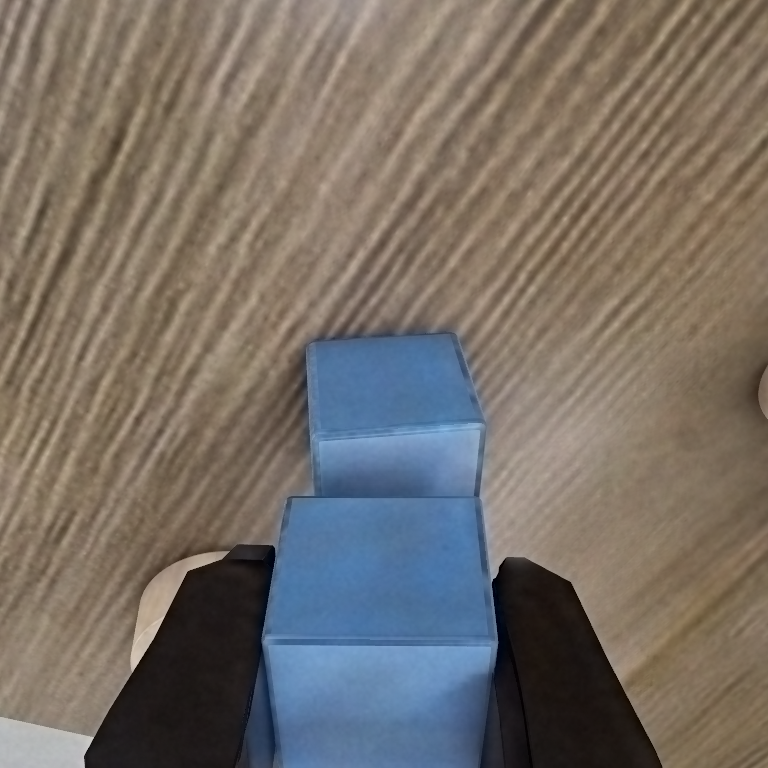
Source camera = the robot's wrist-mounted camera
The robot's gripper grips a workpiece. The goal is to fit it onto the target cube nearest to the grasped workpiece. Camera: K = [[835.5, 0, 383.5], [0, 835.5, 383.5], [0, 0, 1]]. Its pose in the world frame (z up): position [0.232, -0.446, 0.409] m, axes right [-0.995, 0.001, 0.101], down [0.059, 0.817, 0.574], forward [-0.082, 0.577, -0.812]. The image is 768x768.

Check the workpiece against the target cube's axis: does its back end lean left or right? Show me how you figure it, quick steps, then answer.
Leading end at (383,563)
20 mm back along its center line: (381,670)
If it were straight, that would be at (398,670)
The difference has a component of 16.9 px left
At about 7.15 px/mm, that's 16.9 / 7.15 = 2.4 mm
Its back end leans asin(2.4 / 20) = 7° that way, so its leading end points right
Final answer: left
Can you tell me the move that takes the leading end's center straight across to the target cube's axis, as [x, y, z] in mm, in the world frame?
[-3.9, -1.7, 0.0]
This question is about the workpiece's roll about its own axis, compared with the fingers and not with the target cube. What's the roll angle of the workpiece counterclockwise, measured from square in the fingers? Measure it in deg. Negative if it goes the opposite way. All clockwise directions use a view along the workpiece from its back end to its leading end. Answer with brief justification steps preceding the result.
Across its leading end, its midline runs from (291,562) to (476,564)
Square in the fingers, that would run from (291,561) to (476,565)
So it's rolled about 1° counterclockwise
Final answer: 1
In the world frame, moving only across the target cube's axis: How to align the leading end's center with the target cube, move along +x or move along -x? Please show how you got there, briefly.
Move right ≈ 4.1 mm, along [-0.99, -0.11, 0.00]
Move farther from the camera ≈ -1.3 mm, along [-0.11, 0.99, 0.00]
x: 4.1 × -0.99 + -1.3 × -0.11 = -3.9 mm
Final answer: -x
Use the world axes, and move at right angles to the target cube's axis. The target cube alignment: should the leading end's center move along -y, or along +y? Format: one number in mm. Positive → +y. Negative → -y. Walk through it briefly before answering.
Move right ≈ 4.1 mm, along [-0.99, -0.11, 0.00]
Move farther from the camera ≈ -1.3 mm, along [-0.11, 0.99, 0.00]
y: 4.1 × -0.11 + -1.3 × 0.99 = -1.7 mm
Final answer: -1.7
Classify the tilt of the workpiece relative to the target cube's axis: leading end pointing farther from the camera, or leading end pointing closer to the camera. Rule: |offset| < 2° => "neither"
neither
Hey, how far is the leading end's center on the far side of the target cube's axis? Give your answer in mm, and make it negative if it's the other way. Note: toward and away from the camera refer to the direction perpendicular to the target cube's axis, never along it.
1.3
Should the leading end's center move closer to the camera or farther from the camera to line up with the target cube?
closer
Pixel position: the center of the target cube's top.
(399,499)
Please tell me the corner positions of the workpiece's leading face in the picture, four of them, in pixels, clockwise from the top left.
(284,491), (482,493), (471,626), (297,624)
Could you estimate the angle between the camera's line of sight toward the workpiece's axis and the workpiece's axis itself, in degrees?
47°
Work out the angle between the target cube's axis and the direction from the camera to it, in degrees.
44°
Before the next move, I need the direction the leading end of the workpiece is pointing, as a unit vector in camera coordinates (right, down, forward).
[0.02, -0.57, 0.82]
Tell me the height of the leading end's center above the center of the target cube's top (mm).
12.7 mm
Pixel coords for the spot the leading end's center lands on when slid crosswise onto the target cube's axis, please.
(408,554)
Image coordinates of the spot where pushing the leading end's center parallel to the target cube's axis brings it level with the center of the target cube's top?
(376,508)
